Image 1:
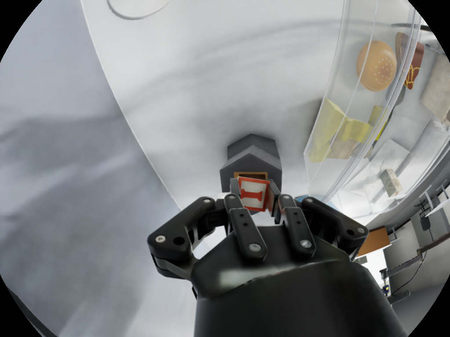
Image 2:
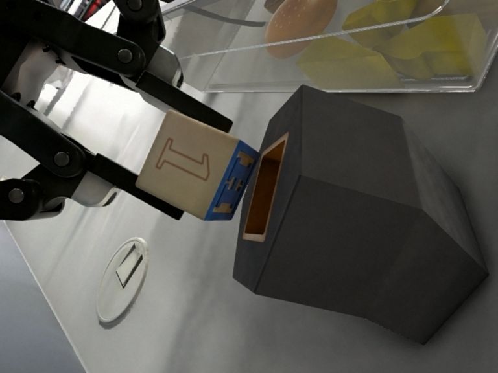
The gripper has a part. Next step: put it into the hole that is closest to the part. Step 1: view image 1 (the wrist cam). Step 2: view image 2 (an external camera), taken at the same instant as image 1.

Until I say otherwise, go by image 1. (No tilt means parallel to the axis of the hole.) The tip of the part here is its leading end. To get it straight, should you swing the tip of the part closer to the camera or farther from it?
closer
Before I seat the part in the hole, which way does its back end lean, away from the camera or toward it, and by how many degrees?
Toward the camera, by 27 degrees.
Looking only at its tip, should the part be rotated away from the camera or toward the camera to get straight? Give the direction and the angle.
Toward the camera, 27°
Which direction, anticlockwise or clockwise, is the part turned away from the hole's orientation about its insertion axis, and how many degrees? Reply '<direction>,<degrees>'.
clockwise,10
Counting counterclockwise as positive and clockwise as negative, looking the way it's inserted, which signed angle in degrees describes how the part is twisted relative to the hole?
-10°
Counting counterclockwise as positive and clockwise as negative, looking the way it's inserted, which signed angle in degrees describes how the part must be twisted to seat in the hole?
10°
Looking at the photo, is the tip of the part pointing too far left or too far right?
It's pointing too far left.
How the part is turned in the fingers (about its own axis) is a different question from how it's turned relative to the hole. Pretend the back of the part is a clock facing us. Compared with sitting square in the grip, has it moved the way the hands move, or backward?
It has moved the way the hands move, 7°.
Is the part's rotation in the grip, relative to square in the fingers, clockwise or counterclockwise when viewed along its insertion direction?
Clockwise
